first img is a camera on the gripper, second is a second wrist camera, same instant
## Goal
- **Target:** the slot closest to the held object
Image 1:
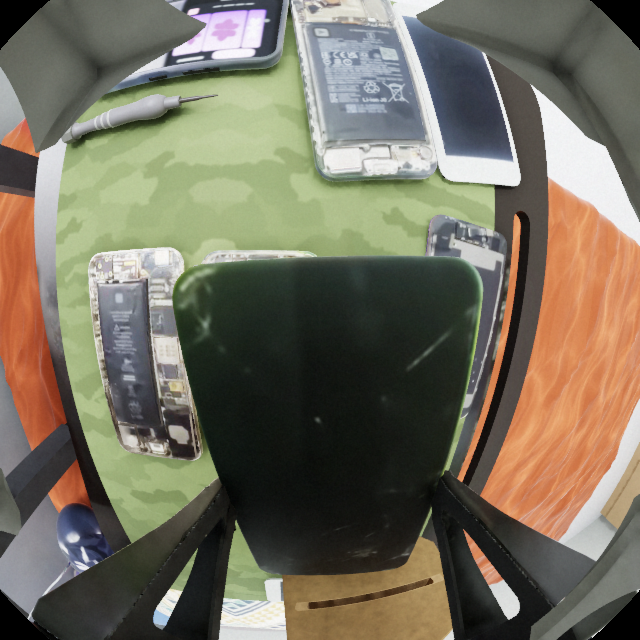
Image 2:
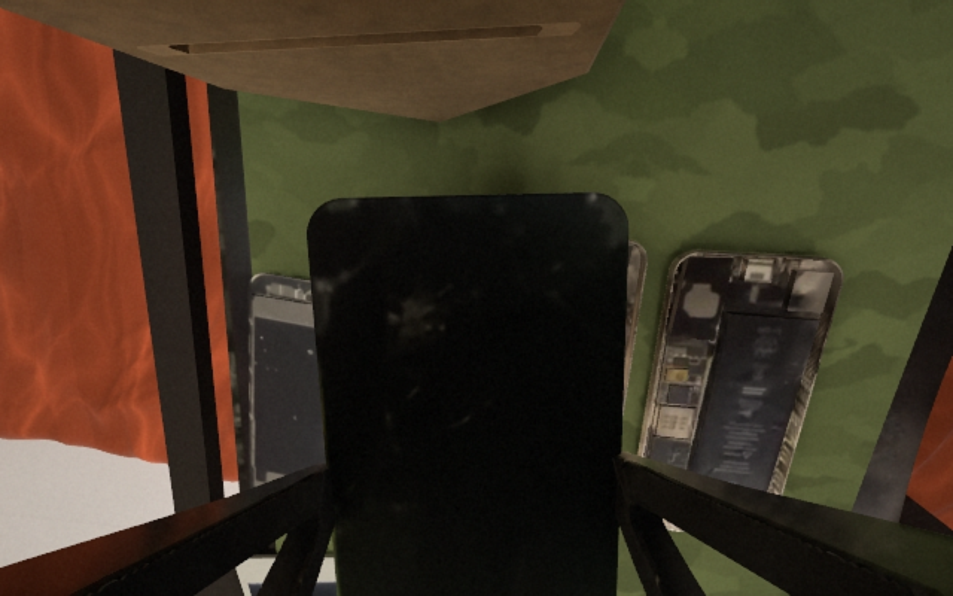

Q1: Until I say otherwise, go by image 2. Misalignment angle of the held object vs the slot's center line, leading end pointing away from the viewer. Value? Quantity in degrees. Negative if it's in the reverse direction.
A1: 6
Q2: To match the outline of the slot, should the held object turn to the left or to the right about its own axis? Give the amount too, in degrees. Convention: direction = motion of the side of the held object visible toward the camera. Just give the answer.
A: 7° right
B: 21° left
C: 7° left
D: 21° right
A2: C
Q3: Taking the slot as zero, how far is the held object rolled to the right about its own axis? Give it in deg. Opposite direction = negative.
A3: 7
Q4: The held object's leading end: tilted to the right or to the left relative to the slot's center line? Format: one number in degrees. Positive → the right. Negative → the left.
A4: 0
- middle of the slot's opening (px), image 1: [373, 596]
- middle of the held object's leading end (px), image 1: [333, 573]
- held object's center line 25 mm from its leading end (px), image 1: [333, 555]
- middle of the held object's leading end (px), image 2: [467, 195]
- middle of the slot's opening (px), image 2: [348, 40]
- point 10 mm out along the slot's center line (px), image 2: [352, 96]
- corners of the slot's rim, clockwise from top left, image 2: [164, 45], [541, 24], [540, 35], [185, 54]
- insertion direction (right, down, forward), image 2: [-0.01, -0.97, -0.25]
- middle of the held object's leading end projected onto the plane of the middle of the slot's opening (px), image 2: [465, 47]
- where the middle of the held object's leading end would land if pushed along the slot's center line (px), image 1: [332, 593]
